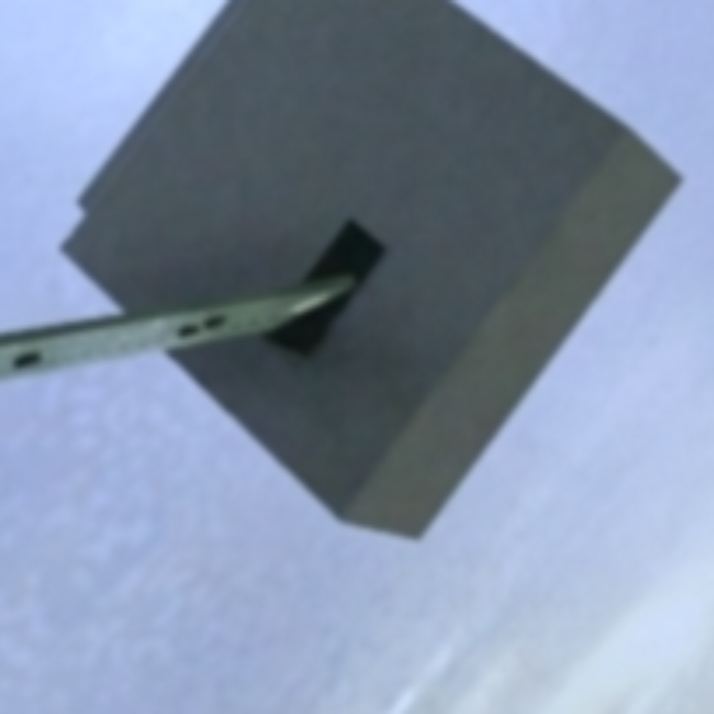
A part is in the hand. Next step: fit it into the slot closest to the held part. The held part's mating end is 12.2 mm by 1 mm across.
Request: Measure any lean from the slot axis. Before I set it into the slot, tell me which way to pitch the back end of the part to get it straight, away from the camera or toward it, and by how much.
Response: Toward the camera by 2°
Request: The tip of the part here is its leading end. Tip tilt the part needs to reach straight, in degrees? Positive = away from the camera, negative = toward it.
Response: +2°
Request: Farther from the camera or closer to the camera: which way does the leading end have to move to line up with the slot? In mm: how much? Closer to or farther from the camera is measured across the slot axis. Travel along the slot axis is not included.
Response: farther, 0.8 mm
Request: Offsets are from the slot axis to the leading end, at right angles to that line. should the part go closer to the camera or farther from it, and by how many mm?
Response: farther from the camera, 0.8 mm
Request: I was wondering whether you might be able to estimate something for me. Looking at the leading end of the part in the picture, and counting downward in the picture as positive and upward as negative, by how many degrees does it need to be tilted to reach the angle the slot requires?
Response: +17°
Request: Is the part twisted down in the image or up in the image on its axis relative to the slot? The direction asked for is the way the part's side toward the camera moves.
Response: down
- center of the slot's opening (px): (323, 293)
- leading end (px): (311, 302)
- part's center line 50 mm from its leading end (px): (27, 353)
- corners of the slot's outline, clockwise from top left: (349, 216), (387, 248), (296, 372), (259, 338)
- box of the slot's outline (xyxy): [259, 216, 387, 372]
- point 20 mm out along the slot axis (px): (250, 260)
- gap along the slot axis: 3.8 mm
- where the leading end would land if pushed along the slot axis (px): (324, 308)
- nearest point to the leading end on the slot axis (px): (310, 287)
